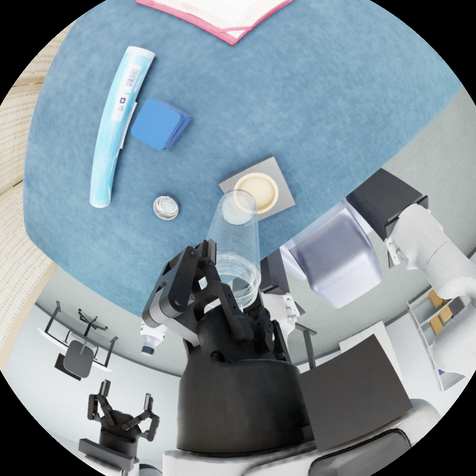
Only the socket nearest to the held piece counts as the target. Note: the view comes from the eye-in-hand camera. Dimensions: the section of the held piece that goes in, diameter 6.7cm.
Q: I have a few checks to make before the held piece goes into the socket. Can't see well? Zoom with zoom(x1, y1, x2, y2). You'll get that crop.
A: zoom(140, 160, 310, 330)
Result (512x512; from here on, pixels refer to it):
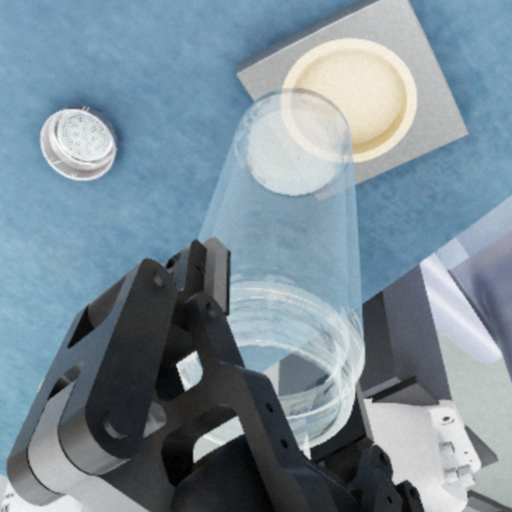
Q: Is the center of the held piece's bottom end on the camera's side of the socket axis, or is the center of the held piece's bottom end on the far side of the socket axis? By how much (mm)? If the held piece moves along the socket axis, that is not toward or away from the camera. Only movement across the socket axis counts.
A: 17 mm to the far side
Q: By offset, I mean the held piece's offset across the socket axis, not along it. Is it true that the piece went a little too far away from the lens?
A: Yes
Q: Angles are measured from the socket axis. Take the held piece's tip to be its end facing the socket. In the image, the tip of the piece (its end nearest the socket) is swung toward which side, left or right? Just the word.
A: right
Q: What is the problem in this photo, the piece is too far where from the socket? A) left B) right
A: A
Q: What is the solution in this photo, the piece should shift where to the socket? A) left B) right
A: B
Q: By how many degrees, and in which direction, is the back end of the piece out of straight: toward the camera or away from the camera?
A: 2°, toward the camera
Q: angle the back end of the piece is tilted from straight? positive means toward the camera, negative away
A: +2°
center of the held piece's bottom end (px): (294, 140)
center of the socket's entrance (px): (349, 103)
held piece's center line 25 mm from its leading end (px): (291, 160)
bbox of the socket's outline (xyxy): [290, 48, 407, 154]
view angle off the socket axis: 24 degrees
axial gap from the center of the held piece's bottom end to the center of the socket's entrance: 7 mm
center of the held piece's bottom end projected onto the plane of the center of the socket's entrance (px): (294, 135)
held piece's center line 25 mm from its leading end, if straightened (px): (293, 161)
